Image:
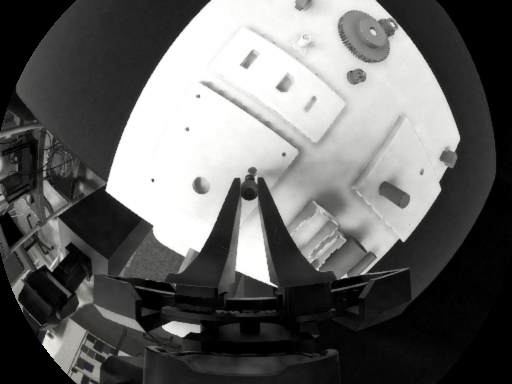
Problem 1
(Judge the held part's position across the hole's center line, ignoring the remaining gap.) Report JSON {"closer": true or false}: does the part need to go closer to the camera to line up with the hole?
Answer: {"closer": true}

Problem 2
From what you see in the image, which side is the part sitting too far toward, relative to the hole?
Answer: The left

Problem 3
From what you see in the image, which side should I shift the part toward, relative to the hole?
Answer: The right

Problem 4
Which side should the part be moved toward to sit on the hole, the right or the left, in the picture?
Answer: right
